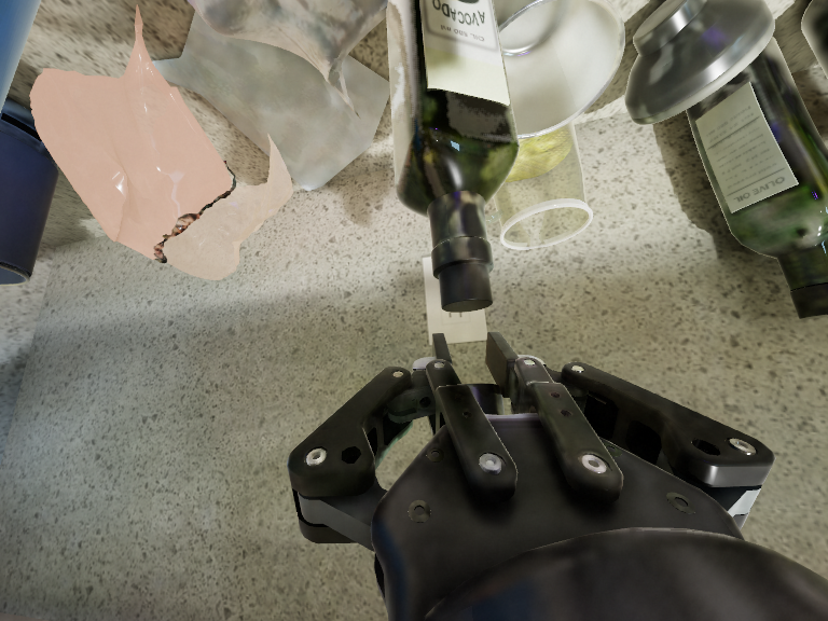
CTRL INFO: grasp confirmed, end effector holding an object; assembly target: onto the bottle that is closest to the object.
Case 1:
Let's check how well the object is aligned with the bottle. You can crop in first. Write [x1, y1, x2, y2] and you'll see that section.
[410, 270, 550, 410]
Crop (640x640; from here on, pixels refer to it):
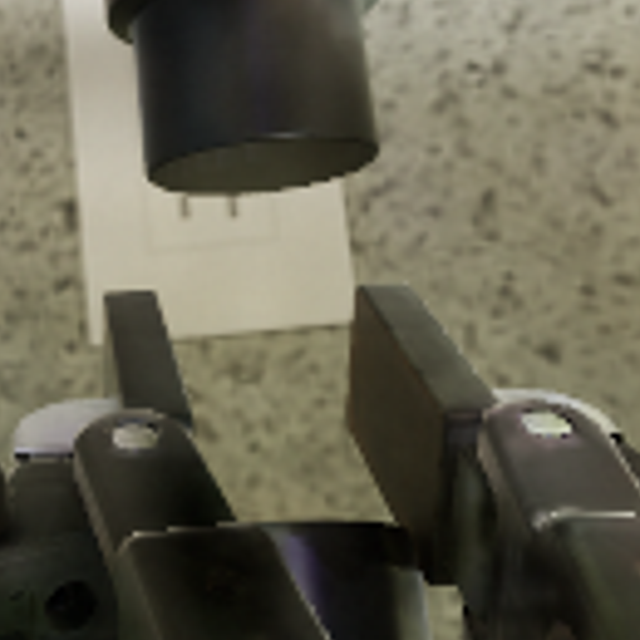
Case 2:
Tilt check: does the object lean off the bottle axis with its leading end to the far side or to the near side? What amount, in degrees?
far side, 10 degrees
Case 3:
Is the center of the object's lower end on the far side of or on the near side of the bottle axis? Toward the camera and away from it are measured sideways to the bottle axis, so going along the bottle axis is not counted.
far side
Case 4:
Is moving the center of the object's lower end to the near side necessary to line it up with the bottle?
yes
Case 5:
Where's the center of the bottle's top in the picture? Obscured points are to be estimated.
(261, 169)
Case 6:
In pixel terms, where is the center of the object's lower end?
(284, 537)
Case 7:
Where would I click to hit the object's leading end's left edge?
(158, 542)
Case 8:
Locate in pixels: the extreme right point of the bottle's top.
(382, 156)
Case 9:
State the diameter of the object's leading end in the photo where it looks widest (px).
256 px
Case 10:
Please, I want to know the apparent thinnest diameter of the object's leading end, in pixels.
34 px
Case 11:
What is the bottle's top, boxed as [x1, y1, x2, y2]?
[144, 136, 381, 197]
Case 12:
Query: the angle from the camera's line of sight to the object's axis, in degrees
83 degrees
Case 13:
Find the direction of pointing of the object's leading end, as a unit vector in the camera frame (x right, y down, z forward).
[-0.02, -0.92, 0.39]
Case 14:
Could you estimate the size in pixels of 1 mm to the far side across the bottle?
2.2
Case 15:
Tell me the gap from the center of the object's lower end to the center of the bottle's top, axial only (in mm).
38.5 mm
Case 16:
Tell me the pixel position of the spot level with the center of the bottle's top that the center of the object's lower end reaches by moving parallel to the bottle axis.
(249, 220)
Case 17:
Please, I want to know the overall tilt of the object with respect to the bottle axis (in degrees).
10 degrees
